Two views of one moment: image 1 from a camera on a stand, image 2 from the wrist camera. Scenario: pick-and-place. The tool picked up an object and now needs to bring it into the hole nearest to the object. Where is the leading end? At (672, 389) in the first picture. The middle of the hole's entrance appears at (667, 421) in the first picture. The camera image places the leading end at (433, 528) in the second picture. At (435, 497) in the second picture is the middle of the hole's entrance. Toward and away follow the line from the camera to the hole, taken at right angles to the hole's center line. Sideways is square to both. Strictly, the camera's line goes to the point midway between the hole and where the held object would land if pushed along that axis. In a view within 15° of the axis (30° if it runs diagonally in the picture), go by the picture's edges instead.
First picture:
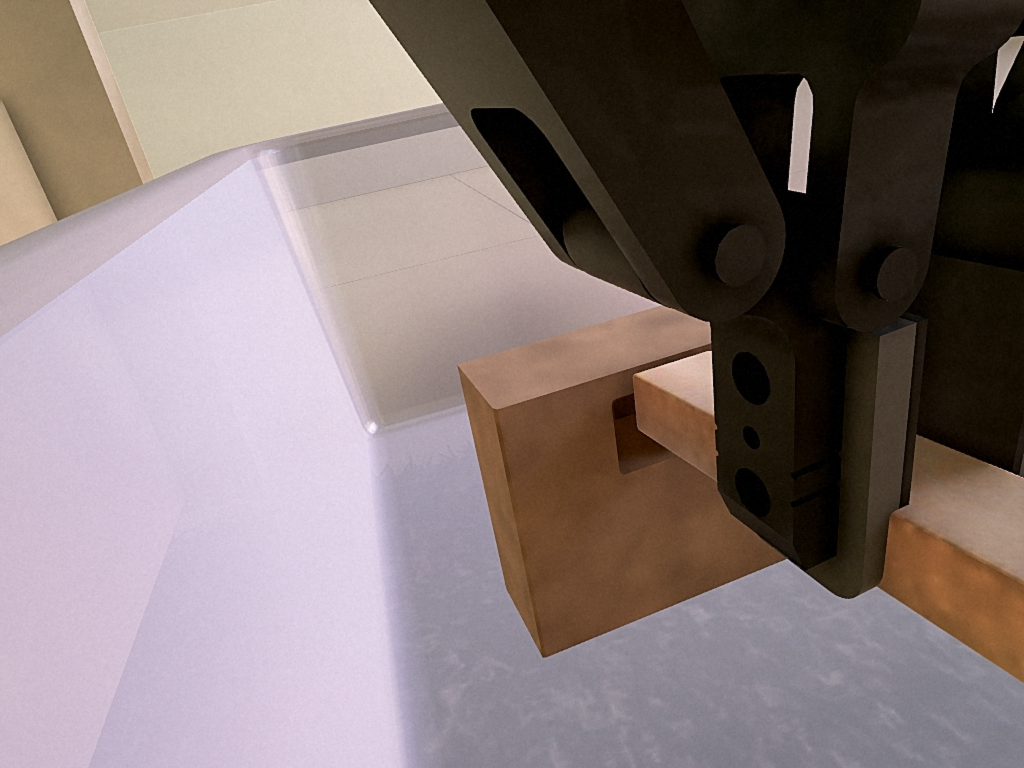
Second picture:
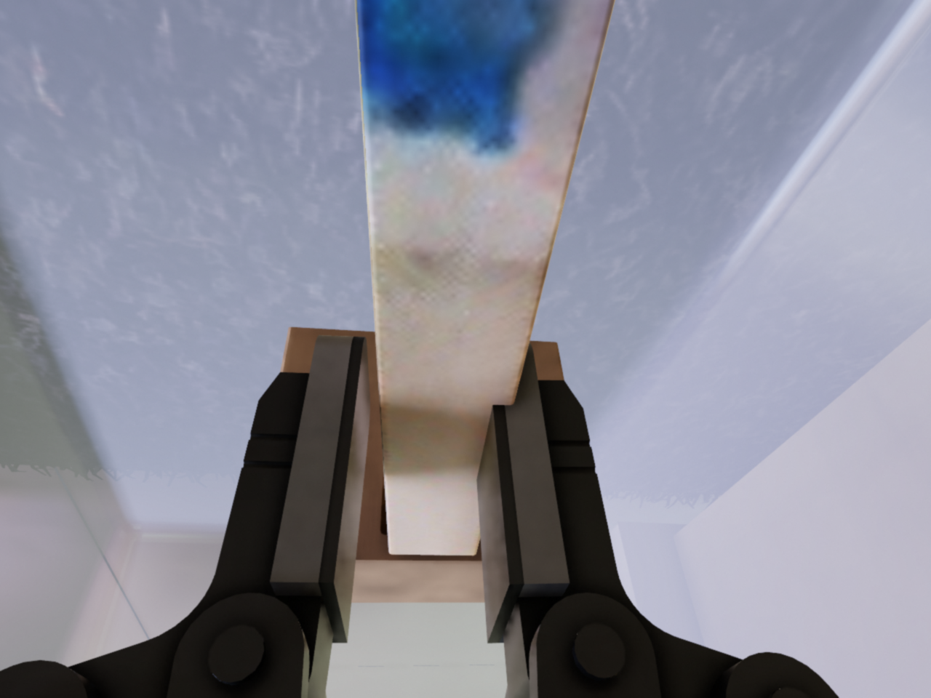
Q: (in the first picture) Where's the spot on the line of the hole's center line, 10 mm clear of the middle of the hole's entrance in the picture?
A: (694, 442)
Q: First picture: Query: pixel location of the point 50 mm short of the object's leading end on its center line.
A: (892, 506)
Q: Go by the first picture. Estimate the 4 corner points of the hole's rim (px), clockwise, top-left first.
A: (611, 400), (714, 367), (718, 441), (620, 476)
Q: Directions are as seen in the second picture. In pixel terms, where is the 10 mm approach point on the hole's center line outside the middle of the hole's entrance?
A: (440, 475)
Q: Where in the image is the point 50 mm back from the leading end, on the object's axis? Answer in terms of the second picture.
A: (446, 393)
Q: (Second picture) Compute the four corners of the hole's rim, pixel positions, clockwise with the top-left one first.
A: (383, 461), (484, 463), (490, 536), (380, 534)
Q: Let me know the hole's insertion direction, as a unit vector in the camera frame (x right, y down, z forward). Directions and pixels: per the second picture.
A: [-0.14, 0.64, 0.76]
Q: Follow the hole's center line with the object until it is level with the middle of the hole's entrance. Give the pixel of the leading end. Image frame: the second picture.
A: (432, 531)
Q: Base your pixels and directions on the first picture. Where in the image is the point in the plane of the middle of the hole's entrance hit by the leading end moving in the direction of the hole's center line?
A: (667, 385)
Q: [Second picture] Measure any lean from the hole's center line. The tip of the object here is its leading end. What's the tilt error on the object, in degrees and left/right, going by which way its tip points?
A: 3° right
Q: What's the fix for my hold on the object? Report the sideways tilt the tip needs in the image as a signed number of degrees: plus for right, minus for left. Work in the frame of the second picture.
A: -3°
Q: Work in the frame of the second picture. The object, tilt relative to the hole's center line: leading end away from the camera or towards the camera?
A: away
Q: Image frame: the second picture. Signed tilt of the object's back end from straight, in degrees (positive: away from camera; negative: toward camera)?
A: -2°
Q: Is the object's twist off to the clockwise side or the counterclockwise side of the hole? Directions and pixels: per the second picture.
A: clockwise
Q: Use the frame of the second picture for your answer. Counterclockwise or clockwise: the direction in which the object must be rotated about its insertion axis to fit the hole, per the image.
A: counterclockwise
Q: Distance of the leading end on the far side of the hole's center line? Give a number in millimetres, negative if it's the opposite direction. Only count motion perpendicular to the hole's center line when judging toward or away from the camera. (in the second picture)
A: -8.0
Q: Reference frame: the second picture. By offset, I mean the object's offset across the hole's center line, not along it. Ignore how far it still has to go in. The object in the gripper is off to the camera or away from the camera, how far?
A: To the camera, 8.0 mm.
